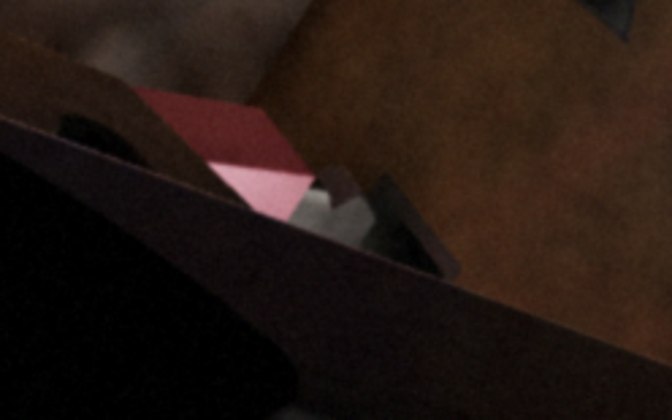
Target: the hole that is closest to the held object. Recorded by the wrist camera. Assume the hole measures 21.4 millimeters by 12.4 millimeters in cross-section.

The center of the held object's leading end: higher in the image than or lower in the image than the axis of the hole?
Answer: higher
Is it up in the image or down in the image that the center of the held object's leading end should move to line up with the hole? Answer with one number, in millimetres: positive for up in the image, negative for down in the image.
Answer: -8
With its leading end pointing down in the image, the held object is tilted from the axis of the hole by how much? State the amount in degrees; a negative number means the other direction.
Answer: -1
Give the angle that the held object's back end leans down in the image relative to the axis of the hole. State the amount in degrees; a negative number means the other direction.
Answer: 1
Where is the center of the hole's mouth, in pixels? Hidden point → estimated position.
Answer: (358,303)
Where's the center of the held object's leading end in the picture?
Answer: (349,228)
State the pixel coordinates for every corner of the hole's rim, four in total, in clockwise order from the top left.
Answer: (380,192), (445,275), (335,415), (282,327)
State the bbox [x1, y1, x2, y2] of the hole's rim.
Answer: [282, 192, 445, 415]
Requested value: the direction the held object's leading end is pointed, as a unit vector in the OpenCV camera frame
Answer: [0.81, 0.19, 0.56]
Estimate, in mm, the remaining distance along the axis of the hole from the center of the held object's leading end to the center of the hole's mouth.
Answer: 2 mm
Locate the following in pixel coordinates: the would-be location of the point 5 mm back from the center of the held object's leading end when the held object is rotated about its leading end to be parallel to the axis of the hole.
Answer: (316,224)
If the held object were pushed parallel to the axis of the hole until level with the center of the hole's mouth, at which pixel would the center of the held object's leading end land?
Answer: (363,229)
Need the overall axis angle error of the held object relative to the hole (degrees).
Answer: 1°
